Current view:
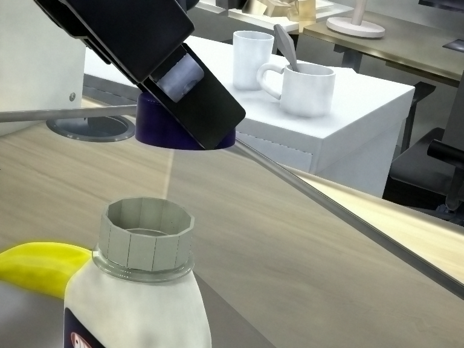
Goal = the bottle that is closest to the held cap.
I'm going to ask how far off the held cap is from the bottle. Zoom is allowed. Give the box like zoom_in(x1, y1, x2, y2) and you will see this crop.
zoom_in(40, 0, 310, 270)
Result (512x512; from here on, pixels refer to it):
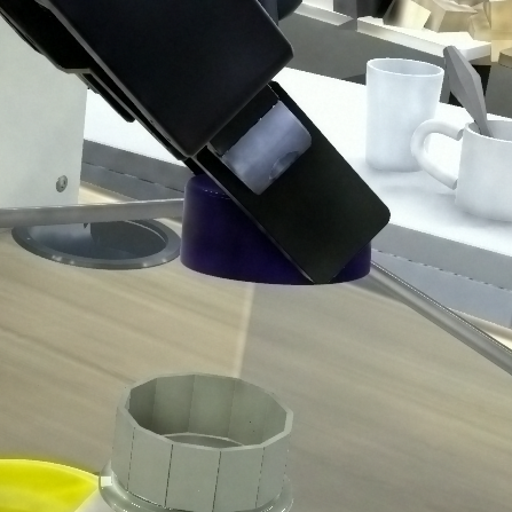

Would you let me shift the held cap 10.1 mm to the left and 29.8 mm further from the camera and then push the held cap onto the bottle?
Not yet. That move goes the wrong way. Swing the held cap's top 4° to the right and 8° nearer to the camera, pivoting on its bottom. Shift the held cap 10.1 mm to the left and 29.8 mm nearer to the camera. Then slide it straight on.

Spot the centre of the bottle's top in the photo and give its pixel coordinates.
(207, 409)

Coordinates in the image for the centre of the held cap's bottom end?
(274, 265)

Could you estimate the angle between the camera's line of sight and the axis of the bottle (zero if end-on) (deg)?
64°

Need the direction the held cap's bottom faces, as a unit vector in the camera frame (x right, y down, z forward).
[-0.08, 0.97, 0.24]

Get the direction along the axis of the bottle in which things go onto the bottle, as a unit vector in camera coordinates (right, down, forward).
[-0.15, 0.91, 0.38]

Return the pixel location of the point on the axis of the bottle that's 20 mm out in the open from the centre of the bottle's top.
(218, 319)

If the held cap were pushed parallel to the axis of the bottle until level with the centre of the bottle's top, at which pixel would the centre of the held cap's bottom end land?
(262, 357)

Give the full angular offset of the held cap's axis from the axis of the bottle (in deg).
9°
